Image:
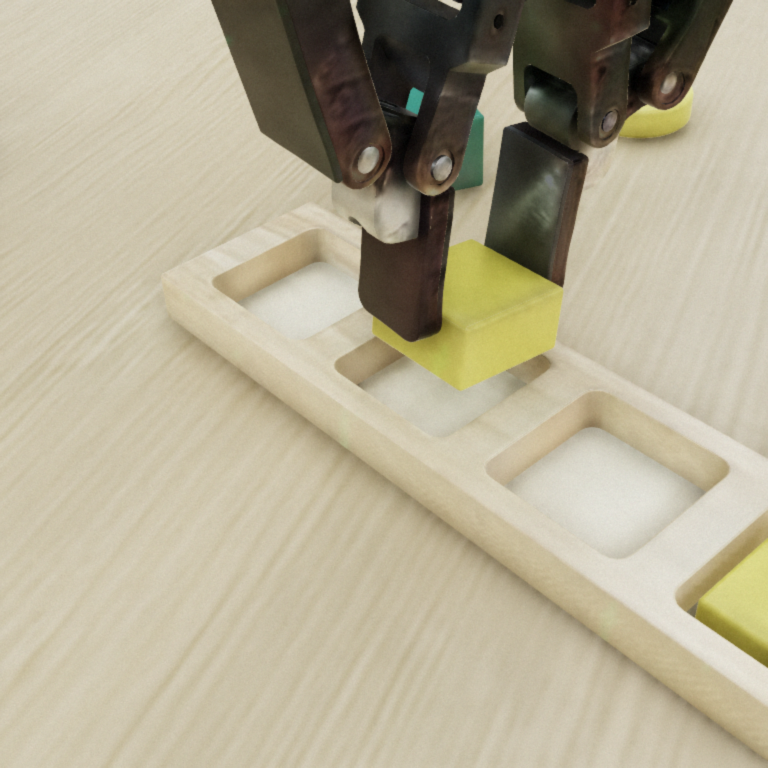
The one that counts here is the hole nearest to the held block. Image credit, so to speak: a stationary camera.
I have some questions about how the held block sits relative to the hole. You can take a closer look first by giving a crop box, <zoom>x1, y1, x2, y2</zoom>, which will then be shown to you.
<zoom>348, 140, 768, 560</zoom>
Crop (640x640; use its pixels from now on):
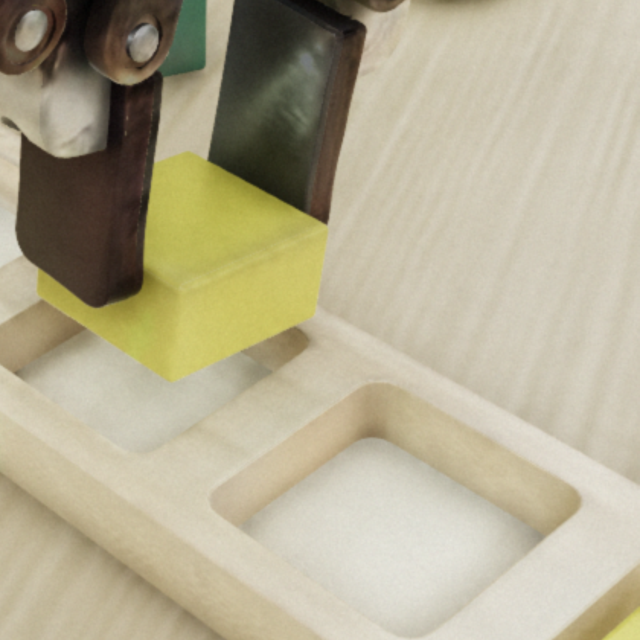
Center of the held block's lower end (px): (175, 307)
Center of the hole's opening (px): (142, 341)
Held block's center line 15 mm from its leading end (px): (184, 223)
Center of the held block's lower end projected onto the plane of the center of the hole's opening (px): (174, 344)
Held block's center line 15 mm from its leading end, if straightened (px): (175, 228)

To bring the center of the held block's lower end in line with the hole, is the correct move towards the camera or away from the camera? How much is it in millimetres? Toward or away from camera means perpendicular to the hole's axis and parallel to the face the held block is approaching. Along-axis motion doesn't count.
Away, 1.0 mm

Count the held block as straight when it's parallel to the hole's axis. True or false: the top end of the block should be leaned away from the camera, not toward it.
False

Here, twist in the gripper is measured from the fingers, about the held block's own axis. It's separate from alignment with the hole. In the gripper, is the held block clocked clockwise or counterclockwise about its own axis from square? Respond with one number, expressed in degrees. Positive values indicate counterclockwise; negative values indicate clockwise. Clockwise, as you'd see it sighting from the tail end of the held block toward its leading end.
3

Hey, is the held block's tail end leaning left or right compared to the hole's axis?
Right

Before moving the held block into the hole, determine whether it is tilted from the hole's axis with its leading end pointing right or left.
Left

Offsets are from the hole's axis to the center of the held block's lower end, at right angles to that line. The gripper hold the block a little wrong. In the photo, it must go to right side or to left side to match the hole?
Left side

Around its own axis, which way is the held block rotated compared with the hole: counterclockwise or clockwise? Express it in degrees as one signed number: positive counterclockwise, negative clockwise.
-1
